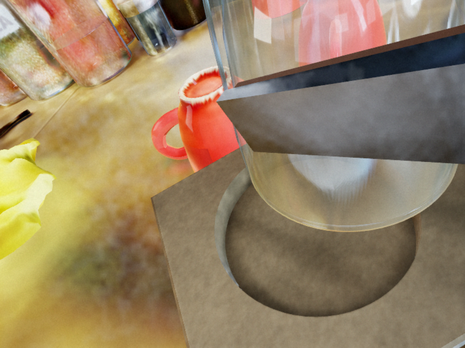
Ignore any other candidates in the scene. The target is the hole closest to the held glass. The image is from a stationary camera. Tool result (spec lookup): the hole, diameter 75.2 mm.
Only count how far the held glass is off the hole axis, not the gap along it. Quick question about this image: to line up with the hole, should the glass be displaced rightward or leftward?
It should be displaced leftward.
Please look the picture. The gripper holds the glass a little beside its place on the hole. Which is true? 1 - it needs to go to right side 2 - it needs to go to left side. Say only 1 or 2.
2
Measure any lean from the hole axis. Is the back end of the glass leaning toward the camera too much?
Yes
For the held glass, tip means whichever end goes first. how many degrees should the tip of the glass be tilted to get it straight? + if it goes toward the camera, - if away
+4°
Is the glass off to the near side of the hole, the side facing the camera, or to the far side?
far
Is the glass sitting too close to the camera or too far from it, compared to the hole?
Too far
